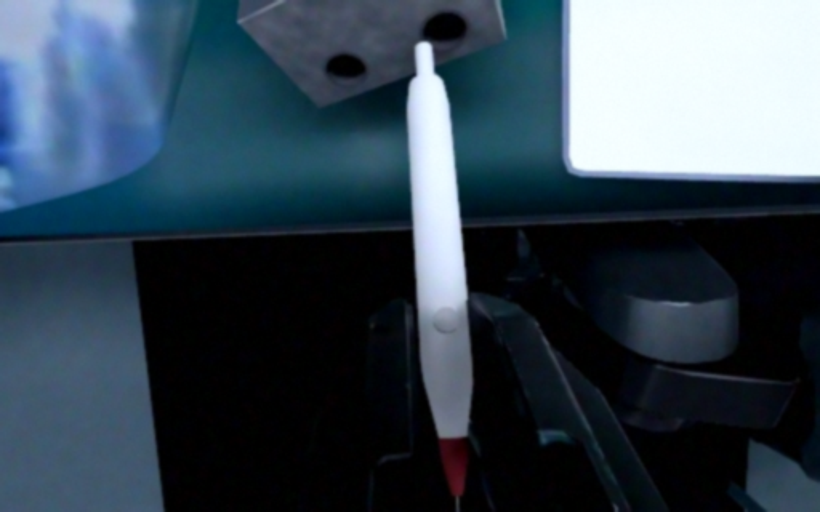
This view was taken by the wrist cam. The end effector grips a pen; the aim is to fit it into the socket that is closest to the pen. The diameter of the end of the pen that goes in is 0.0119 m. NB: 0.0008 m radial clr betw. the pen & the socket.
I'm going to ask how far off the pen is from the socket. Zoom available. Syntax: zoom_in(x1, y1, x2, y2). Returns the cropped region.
zoom_in(300, 0, 540, 240)
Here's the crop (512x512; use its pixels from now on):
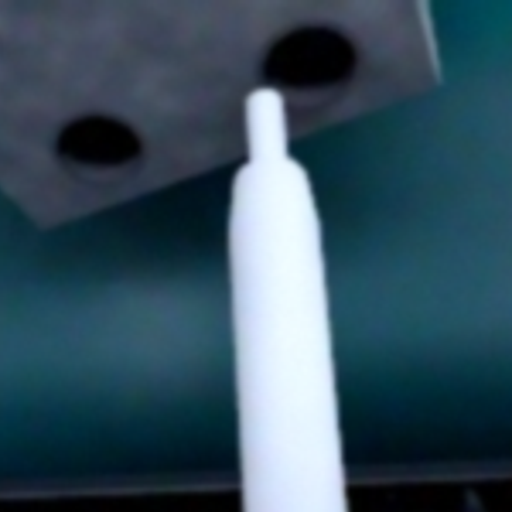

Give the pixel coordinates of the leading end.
[264, 104]

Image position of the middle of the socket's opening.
[309, 68]

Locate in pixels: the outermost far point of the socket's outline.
[311, 105]

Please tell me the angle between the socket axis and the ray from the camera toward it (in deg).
42 deg

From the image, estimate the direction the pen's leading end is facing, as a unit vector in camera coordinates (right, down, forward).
[-0.04, -0.94, 0.35]

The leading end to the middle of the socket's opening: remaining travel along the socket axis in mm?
8 mm

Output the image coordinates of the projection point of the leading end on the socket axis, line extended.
[314, 111]

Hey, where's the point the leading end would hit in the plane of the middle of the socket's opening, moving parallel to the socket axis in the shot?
[261, 60]

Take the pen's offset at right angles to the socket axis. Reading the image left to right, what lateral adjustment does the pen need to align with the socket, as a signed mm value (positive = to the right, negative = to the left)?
+7 mm

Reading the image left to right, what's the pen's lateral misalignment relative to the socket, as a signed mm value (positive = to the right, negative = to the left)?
-7 mm

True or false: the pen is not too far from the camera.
True

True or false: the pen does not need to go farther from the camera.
False

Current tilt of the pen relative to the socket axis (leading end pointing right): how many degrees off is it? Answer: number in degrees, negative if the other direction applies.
0
